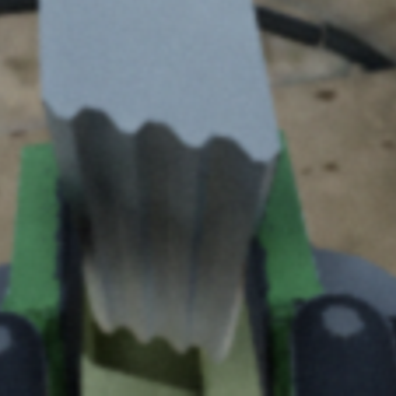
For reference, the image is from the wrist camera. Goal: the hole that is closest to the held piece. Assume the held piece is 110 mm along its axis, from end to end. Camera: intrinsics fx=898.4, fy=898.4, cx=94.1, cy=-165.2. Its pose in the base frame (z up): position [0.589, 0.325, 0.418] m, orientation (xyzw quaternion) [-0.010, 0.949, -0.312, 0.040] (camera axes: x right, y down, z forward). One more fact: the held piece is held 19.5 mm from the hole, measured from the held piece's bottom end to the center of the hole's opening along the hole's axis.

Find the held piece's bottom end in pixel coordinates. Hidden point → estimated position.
(153, 273)
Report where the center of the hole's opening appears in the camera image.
(139, 306)
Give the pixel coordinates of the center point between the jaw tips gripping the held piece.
(156, 183)
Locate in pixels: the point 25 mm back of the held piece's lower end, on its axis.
(152, 237)
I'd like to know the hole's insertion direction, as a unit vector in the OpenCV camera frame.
[0.07, 0.59, 0.80]
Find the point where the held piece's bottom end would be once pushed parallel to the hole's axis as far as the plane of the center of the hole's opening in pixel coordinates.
(154, 290)
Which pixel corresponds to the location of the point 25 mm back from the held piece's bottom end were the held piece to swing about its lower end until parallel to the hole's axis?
(150, 247)
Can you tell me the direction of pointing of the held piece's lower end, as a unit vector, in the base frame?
[0.01, 0.07, -1.00]
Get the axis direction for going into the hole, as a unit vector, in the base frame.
[0.00, 0.00, -1.00]
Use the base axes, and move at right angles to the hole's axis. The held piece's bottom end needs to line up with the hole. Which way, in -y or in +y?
+y
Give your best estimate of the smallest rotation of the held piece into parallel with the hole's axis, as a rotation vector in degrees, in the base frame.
[-4, 1, 0]
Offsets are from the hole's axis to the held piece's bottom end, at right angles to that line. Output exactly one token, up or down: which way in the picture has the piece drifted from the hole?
up
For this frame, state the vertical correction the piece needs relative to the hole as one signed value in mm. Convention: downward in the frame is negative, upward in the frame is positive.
-3.3 mm
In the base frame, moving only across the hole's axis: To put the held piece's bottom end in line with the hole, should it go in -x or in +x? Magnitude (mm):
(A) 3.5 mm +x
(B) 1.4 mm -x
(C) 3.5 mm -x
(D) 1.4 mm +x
A
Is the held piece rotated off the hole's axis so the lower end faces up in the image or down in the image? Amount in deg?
4 deg down
